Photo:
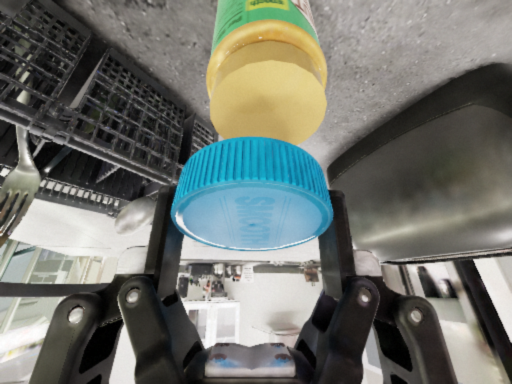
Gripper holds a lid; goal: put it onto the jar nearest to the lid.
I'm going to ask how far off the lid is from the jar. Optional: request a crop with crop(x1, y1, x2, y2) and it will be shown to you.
crop(140, 0, 420, 280)
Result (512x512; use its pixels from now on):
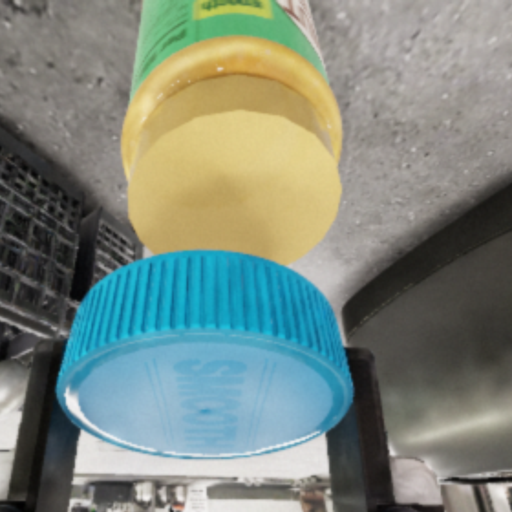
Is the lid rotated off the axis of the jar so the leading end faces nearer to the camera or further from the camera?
Further
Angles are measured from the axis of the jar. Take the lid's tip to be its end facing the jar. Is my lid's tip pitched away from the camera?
Yes.
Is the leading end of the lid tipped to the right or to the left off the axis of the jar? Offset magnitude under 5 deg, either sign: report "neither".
neither
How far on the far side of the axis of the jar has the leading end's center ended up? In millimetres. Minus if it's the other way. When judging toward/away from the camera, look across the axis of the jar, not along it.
6
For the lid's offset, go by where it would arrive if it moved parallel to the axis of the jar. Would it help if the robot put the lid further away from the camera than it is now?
No
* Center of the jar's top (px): (232, 216)
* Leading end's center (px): (206, 348)
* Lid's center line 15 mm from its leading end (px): (205, 395)
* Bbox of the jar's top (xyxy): [126, 110, 340, 279]
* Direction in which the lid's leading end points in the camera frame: [0.00, -0.82, 0.57]
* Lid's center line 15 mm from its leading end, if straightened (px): (206, 399)
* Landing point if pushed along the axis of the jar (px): (205, 231)
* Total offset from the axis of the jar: 11 mm
